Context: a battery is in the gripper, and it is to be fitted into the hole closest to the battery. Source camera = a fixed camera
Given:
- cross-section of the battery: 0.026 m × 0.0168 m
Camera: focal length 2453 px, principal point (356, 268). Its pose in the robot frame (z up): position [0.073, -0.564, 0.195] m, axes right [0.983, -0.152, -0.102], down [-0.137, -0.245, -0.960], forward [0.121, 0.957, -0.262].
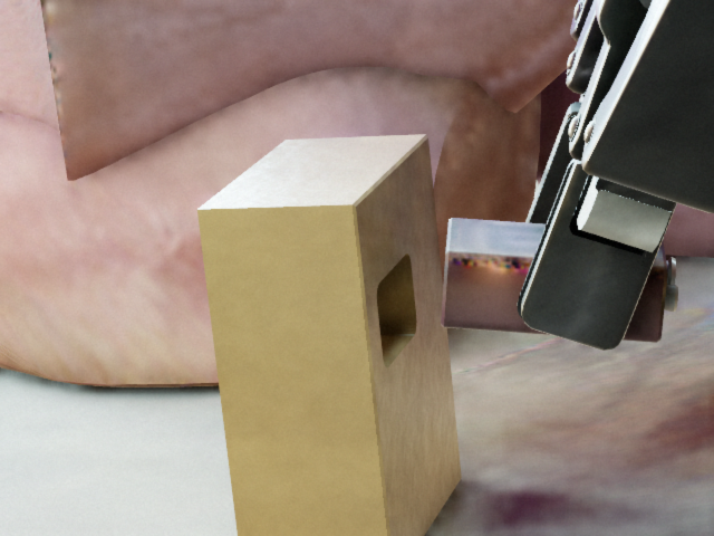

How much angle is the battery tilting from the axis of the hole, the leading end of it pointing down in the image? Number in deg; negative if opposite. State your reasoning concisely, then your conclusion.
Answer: Leading end at (444, 271)
30 mm back along its center line: (588, 281)
If it were straight, that would be at (586, 268)
The difference has a component of 13.2 px down in the image
At about 4.85 px/mm, that's 13.2 / 4.85 = 2.7 mm
Its tail end leans asin(2.7 / 30) = 5° that way, so its leading end points up in the image
So: -5
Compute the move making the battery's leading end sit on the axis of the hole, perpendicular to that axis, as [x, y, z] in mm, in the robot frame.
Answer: [-2.7, -5.9, -6.2]
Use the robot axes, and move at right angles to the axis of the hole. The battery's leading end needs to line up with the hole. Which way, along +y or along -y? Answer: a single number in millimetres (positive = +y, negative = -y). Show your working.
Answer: Move down in the image ≈ 7.8 mm, along [-0.12, -0.26, -0.96]
Move farther from the camera ≈ -4.5 mm, along [0.40, 0.87, -0.28]
y: 7.8 × -0.26 + -4.5 × 0.87 = -5.9 mm
So: -5.9
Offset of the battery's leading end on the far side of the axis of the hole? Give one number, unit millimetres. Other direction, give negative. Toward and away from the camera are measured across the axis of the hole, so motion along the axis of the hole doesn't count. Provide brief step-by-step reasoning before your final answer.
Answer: Leading end at (444, 271), hole at (397, 309)
Gap along the axis ≈ 9.1 mm
Pushed straight in, it lands at (402, 272)
Its miss has a component of 5.9 px farther from the camera
Scale that way ≈ 1.31 px/mm
Offset = 5.9 / 1.31 = 4.5 mm
So: 4.5
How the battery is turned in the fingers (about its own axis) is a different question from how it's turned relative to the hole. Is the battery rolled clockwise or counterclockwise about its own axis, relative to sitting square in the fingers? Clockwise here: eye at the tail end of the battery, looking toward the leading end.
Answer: clockwise
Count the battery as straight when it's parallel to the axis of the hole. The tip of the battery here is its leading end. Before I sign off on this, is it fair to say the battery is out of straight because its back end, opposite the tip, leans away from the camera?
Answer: Yes
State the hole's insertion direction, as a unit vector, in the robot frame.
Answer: [-0.91, 0.42, 0.00]
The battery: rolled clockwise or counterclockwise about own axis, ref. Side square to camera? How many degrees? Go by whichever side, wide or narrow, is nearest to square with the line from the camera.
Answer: 20° counterclockwise
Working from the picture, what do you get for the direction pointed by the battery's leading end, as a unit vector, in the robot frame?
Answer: [-0.97, 0.21, 0.16]
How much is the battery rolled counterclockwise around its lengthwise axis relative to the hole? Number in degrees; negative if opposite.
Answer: 3
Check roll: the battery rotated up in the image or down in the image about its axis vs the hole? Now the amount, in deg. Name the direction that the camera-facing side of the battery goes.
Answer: 3° down
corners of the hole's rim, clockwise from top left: (409, 249), (417, 331), (384, 372), (375, 287)
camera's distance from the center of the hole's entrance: 50.9 cm
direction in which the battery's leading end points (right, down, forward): [-1.00, -0.07, 0.04]
